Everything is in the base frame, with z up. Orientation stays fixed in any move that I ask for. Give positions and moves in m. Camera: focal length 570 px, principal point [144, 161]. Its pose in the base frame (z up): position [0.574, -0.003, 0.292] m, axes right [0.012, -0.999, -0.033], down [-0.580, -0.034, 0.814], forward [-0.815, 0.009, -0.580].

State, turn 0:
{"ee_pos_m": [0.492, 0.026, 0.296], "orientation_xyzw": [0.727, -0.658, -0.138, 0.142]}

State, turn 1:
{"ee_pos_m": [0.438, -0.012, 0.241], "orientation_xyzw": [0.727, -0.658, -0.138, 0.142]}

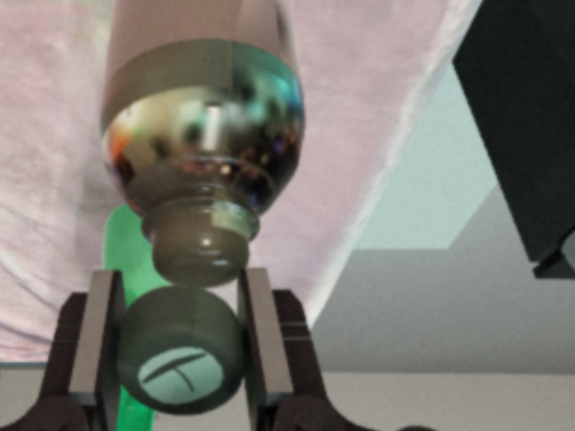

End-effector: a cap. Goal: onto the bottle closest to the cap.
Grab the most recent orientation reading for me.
[0.727, -0.658, -0.138, 0.142]
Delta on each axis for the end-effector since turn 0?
[-0.054, -0.038, -0.055]
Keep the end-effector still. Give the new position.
[0.438, -0.012, 0.241]
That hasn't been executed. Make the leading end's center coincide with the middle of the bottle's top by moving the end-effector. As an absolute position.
[0.438, -0.017, 0.228]
